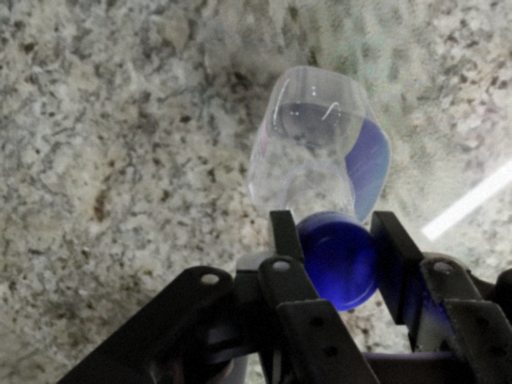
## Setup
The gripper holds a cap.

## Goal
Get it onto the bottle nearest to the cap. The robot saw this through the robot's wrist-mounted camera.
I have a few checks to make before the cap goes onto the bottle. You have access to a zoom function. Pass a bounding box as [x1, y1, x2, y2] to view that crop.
[210, 130, 410, 330]
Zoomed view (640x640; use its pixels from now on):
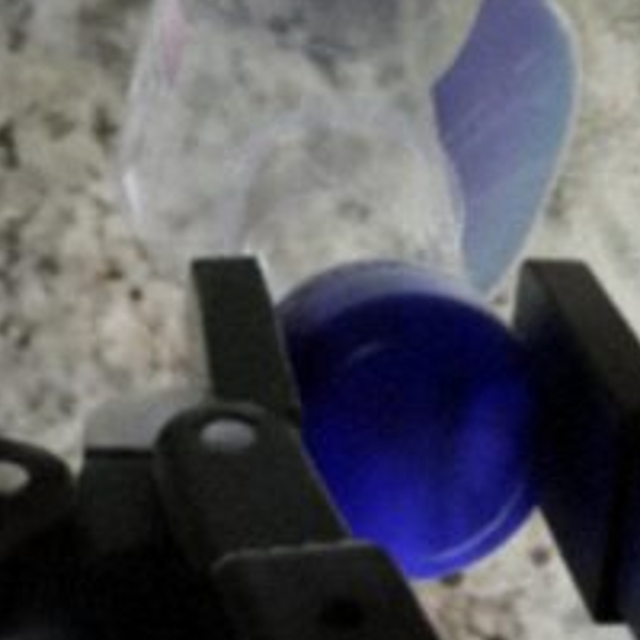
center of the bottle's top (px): (340, 284)
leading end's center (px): (379, 393)
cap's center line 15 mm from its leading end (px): (406, 434)
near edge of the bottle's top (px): (334, 186)
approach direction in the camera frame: [0.10, -0.39, 0.91]
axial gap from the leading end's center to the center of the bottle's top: 19.3 mm
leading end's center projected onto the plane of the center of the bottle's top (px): (373, 312)
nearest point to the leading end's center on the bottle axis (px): (342, 362)

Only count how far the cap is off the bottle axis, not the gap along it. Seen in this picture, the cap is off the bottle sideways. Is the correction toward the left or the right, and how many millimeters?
Toward the left, 3.8 mm

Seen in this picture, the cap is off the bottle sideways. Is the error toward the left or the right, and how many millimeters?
Toward the right, 3.8 mm

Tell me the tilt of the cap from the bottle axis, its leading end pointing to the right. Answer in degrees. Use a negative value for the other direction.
-9

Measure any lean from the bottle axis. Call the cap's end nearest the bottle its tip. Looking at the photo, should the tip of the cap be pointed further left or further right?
It should be pointed further right.

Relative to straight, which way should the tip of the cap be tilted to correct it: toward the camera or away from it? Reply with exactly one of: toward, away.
toward

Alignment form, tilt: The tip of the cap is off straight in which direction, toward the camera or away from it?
The tip is off straight by 14° away from the camera.

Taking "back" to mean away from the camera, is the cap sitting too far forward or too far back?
too far back
